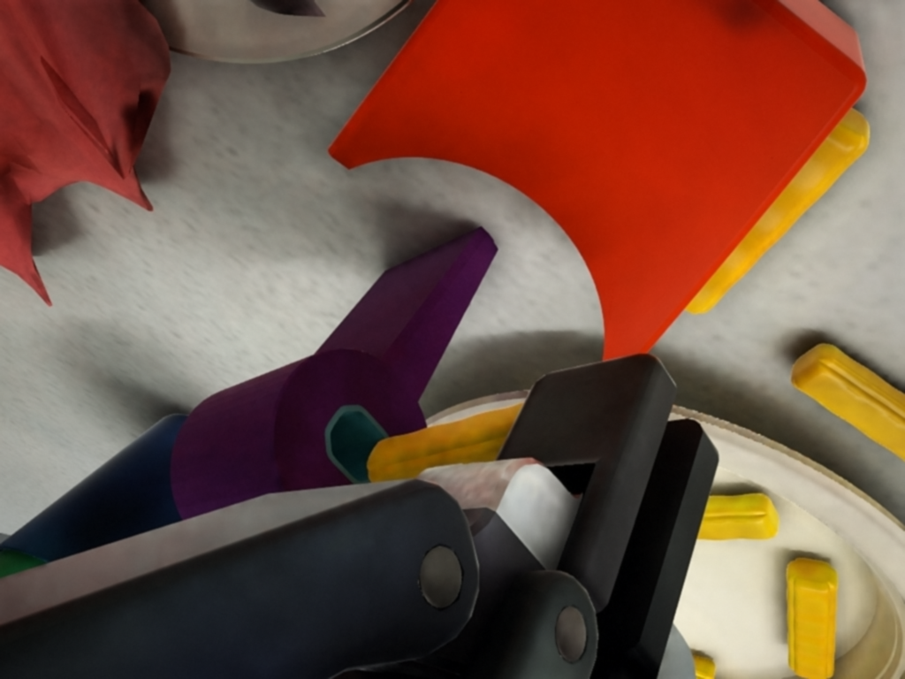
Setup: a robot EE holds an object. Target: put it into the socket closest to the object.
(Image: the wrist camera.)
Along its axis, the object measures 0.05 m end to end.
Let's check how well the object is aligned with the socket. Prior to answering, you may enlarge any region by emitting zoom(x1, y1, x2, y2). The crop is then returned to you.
zoom(270, 360, 510, 600)
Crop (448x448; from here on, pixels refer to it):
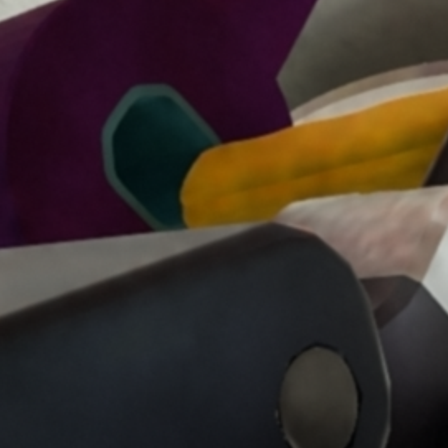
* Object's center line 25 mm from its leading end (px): (412, 167)
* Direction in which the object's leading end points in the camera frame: [-0.76, 0.27, 0.59]
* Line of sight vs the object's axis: 46°
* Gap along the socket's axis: 5.9 mm
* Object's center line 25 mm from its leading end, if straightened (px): (399, 177)
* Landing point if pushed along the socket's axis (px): (177, 221)
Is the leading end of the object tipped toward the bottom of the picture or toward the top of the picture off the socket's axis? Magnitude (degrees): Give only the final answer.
Down, 1°
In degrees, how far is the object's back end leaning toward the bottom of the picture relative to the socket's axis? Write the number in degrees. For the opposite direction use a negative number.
-1
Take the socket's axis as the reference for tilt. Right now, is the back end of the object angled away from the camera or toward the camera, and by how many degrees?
Away from the camera, 5 degrees
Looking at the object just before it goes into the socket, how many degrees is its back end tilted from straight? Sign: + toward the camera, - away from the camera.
-5°
